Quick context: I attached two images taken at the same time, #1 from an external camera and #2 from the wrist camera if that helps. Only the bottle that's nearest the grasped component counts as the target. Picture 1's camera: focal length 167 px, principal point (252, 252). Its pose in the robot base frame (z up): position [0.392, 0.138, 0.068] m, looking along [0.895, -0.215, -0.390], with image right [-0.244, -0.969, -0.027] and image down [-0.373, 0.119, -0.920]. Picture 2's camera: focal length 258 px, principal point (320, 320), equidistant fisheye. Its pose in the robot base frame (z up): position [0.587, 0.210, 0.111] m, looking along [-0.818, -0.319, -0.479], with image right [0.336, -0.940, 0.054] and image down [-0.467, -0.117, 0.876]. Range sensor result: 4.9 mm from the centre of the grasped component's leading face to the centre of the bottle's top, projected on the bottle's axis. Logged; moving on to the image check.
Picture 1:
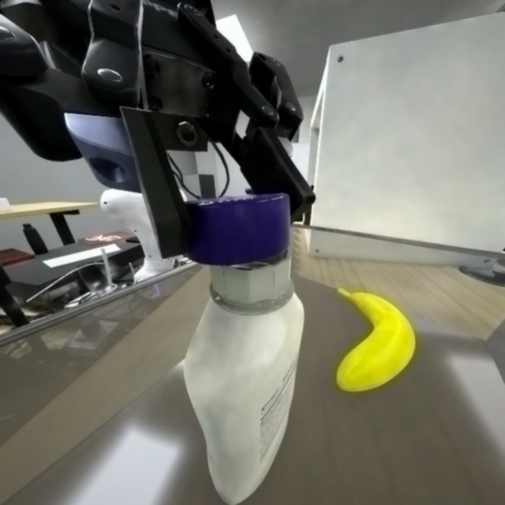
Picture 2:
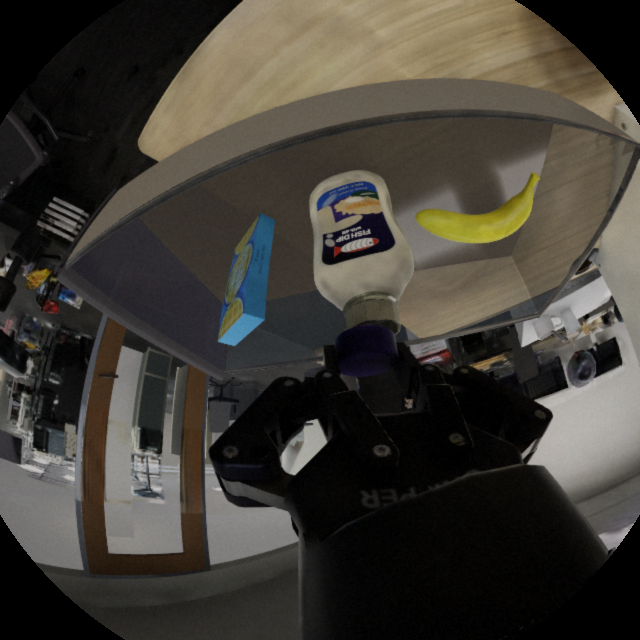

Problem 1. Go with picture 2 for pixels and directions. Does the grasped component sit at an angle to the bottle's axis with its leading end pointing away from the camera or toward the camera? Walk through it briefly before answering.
If it were straight, the grasped component would be seen about 67° from end-on
It's seen about 63° from end-on
Its rear end leans 67 - 63 = 4° toward the camera, so its leading end points away from the camera
Final answer: away
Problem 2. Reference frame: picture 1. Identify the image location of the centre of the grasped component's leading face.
(236, 244)
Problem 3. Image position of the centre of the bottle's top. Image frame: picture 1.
(250, 249)
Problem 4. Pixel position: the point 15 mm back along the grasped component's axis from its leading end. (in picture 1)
(232, 205)
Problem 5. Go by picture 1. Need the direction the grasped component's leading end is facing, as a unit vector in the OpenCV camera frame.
[0.08, 0.93, 0.35]
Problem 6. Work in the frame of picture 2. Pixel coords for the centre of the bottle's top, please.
(374, 332)
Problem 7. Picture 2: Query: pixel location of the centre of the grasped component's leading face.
(364, 340)
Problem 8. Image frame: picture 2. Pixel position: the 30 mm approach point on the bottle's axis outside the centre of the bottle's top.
(381, 376)
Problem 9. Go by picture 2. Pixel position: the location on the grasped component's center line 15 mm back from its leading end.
(366, 362)
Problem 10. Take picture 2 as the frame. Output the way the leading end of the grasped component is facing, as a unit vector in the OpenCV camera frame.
[-0.04, -0.85, 0.53]
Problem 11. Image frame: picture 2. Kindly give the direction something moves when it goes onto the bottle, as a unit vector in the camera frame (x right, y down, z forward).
[-0.05, -0.88, 0.48]
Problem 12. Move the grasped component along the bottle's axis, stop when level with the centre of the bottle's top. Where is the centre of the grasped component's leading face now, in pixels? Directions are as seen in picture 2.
(363, 334)
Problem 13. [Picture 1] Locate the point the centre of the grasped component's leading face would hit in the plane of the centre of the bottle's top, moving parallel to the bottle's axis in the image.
(237, 255)
